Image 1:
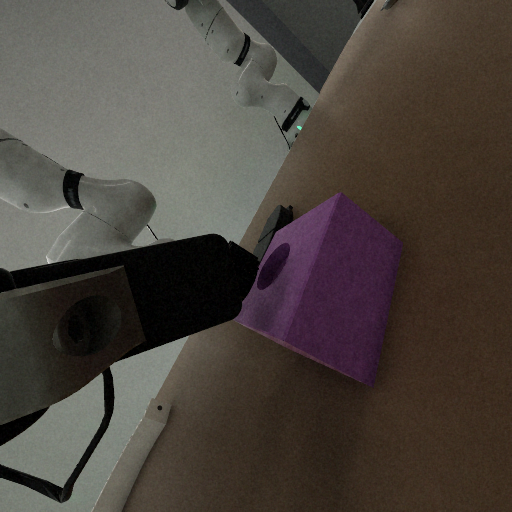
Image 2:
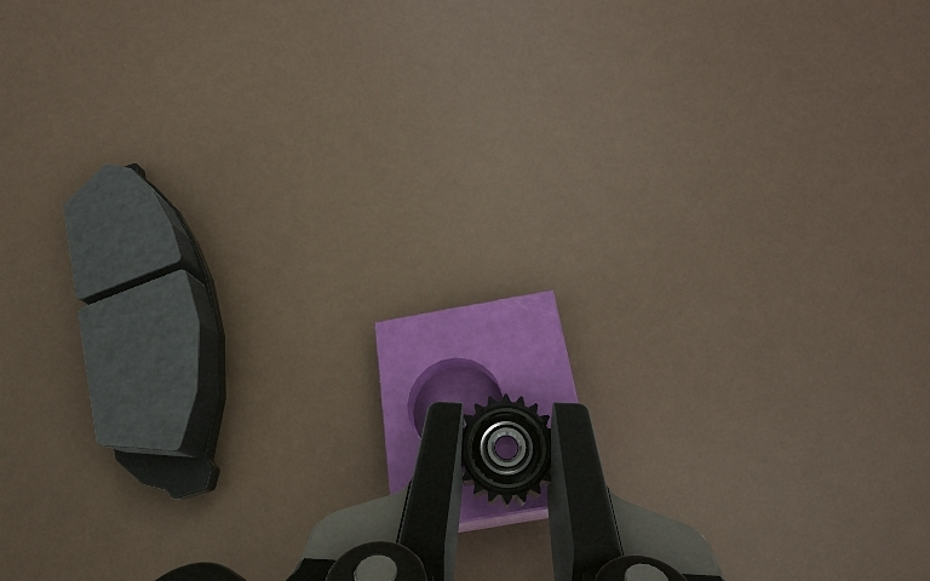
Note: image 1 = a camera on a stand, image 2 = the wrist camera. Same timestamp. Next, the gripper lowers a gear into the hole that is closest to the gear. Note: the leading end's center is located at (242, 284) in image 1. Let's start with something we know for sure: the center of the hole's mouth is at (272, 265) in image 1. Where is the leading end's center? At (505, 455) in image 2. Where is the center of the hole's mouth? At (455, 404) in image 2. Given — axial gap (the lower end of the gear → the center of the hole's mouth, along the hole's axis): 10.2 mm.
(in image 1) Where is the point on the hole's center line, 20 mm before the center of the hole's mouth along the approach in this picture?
(230, 239)
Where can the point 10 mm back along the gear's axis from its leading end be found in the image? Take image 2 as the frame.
(506, 447)
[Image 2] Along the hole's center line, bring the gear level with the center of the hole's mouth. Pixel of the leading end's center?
(508, 463)
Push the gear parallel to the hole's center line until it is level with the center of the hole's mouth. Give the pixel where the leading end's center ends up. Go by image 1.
(268, 299)
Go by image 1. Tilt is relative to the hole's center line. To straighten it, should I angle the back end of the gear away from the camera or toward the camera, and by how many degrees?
Away from the camera, 5 degrees
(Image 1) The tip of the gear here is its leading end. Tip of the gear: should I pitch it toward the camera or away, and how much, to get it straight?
Toward, 5°
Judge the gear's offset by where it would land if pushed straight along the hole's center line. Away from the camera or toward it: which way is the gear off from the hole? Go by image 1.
toward
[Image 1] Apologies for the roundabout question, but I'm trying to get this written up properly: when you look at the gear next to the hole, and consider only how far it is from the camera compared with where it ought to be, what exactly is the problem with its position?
It's too close to the camera
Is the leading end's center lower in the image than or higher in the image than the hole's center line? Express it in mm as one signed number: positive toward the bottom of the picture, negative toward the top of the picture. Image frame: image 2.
13.1
